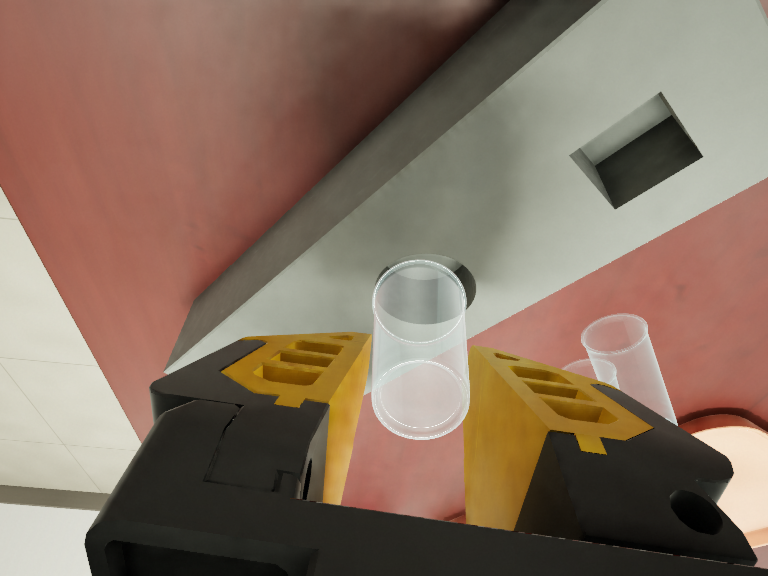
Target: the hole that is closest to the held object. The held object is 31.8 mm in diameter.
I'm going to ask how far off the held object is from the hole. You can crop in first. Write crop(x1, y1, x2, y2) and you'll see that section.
crop(220, 130, 640, 550)
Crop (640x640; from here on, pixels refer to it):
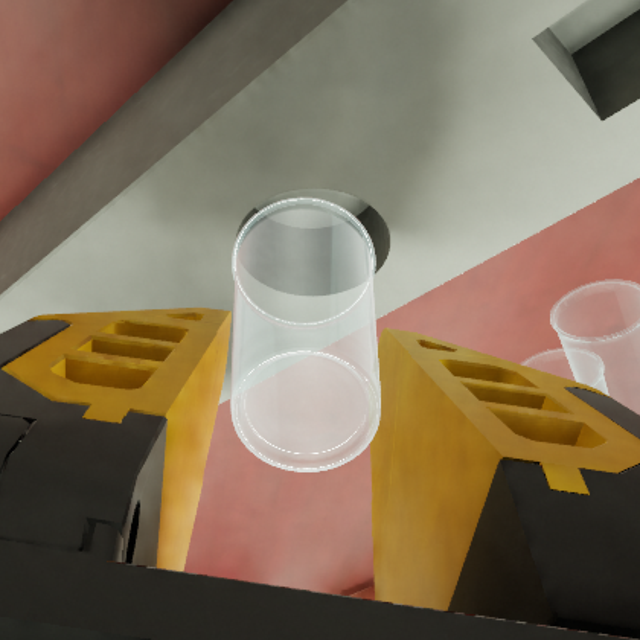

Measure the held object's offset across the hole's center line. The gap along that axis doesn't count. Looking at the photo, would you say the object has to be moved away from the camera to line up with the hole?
Yes

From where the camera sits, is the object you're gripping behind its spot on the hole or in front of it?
In front

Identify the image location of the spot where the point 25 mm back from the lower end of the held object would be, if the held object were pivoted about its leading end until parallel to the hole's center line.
(303, 356)

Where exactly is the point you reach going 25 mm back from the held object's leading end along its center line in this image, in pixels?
(304, 318)

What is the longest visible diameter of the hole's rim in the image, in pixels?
155

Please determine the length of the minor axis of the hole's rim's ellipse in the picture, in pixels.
107

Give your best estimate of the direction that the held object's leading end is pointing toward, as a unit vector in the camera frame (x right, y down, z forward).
[0.06, -0.39, 0.92]

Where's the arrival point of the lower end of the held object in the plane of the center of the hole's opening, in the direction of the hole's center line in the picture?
(303, 241)

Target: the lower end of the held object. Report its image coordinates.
(303, 263)

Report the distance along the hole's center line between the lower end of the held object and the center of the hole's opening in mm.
6.9 mm

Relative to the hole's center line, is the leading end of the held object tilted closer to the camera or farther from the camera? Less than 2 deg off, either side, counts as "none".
farther

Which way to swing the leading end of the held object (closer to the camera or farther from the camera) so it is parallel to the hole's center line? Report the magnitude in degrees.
22 deg closer

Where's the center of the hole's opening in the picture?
(312, 246)
